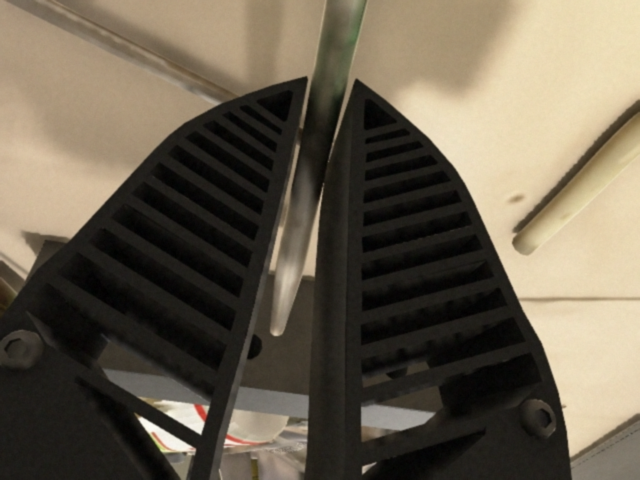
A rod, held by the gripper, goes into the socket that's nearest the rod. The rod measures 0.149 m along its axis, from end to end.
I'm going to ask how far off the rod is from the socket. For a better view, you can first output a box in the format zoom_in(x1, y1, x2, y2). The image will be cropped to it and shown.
zoom_in(190, 280, 340, 430)
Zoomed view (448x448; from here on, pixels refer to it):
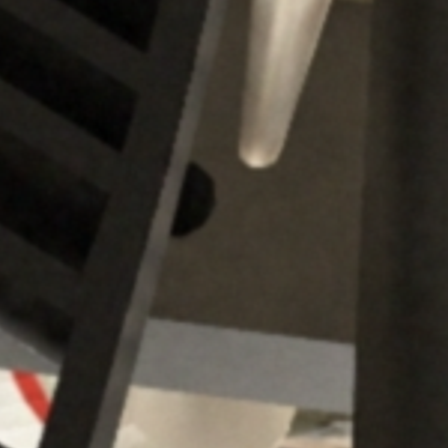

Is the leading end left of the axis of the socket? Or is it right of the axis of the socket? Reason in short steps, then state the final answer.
Leading end at (259, 147), socket at (176, 198)
Gap along the axis ≈ 28.9 mm
Pushed straight in, it lands at (237, 244)
Its miss has a component of 68.3 px right
Scale that way ≈ 8.85 px/mm
Offset = 68.3 / 8.85 = 7.7 mm
=> right

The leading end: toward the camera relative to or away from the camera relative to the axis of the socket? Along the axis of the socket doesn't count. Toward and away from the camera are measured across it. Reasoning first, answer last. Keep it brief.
Leading end at (259, 147), socket at (176, 198)
Gap along the axis ≈ 28.9 mm
Pushed straight in, it lands at (237, 244)
Its miss has a component of 37.8 px toward the camera
Scale that way ≈ 8.58 px/mm
Offset = 37.8 / 8.58 = 4.4 mm
=> toward

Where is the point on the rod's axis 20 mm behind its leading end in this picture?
(279, 56)

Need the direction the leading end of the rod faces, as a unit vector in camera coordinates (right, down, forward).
[-0.16, 0.54, 0.83]
